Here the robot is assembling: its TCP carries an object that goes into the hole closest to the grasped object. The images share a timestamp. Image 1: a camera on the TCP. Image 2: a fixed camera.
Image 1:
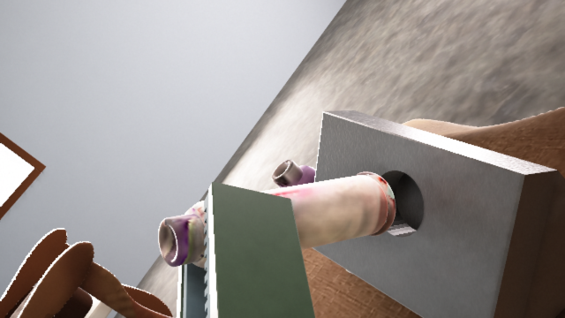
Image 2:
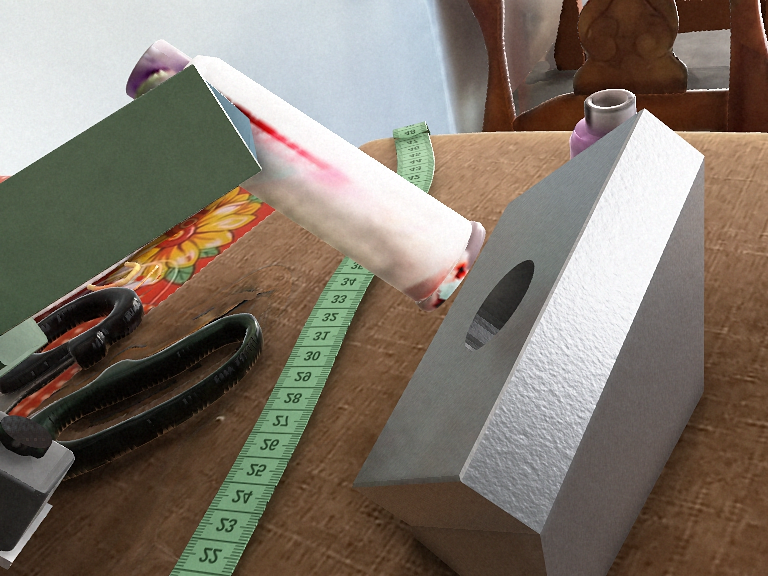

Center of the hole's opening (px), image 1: [397, 203]
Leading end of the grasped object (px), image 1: [371, 203]
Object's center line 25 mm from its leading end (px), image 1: [319, 212]
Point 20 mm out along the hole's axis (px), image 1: [358, 209]
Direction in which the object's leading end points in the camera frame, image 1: [0.80, -0.07, 0.60]
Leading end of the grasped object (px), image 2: [455, 269]
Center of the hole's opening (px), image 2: [498, 305]
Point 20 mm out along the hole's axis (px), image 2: [430, 256]
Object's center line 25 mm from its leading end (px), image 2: [364, 208]
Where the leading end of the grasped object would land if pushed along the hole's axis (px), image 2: [502, 303]
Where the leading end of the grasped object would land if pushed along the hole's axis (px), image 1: [398, 199]
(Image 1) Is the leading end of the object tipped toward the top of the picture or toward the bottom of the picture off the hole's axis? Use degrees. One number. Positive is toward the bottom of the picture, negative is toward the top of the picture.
-1
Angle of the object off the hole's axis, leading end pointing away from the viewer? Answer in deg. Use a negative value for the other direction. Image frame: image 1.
1
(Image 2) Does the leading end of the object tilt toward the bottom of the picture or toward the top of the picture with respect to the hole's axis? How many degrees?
1 degree up
